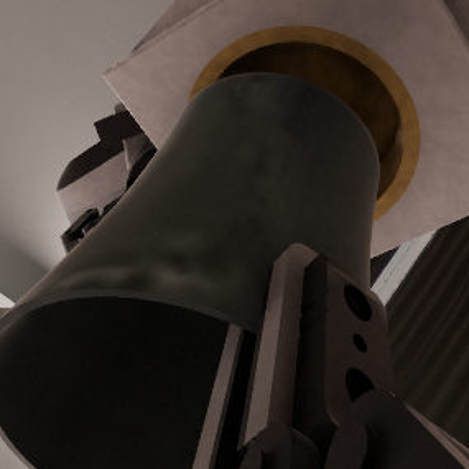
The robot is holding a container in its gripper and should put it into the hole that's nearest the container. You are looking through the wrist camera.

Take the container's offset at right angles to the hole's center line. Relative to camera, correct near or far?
Near

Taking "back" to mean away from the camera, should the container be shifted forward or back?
forward

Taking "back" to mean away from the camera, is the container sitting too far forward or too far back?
too far back

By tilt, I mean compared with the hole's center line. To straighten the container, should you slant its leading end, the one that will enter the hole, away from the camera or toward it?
away

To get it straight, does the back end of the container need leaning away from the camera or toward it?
Toward the camera

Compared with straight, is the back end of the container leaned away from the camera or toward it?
Away from the camera

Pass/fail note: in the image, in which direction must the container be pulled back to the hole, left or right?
Right

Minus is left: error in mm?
-7.3 mm

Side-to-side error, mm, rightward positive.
-7.3 mm
